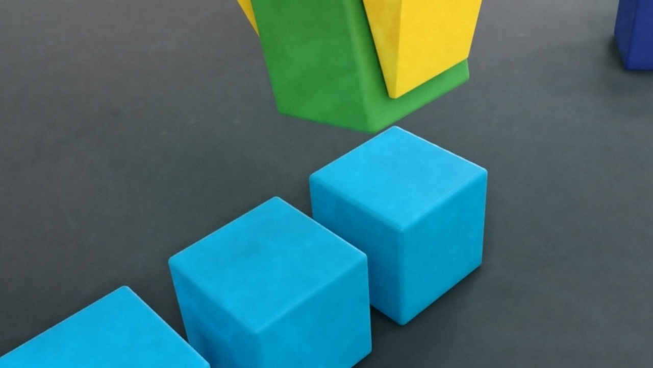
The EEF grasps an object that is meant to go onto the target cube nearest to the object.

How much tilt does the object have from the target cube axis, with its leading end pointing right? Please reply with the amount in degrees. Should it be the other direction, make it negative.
9
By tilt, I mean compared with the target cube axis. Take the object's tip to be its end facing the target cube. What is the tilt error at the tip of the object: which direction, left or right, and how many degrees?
Right, 9°
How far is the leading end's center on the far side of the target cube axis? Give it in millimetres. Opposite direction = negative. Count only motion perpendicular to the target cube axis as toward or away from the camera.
-2.2
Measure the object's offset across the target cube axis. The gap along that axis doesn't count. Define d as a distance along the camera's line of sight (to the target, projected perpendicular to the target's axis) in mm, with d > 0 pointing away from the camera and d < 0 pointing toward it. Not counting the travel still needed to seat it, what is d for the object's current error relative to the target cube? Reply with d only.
-2.2
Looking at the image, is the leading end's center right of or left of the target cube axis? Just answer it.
Left
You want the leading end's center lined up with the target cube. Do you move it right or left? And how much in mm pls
5.0 mm right
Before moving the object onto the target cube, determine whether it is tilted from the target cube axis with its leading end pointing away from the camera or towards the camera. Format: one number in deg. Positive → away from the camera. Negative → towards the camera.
-10
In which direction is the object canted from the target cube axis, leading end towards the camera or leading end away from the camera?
Towards
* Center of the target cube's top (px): [397, 171]
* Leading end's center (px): [372, 98]
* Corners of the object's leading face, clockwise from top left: [277, 115], [372, 67], [472, 80], [373, 136]
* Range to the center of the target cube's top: 18.0 cm
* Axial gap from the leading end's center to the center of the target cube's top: 21.1 mm
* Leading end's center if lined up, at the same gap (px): [395, 92]
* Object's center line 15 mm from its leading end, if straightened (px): [370, 34]
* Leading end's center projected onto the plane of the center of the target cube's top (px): [376, 178]
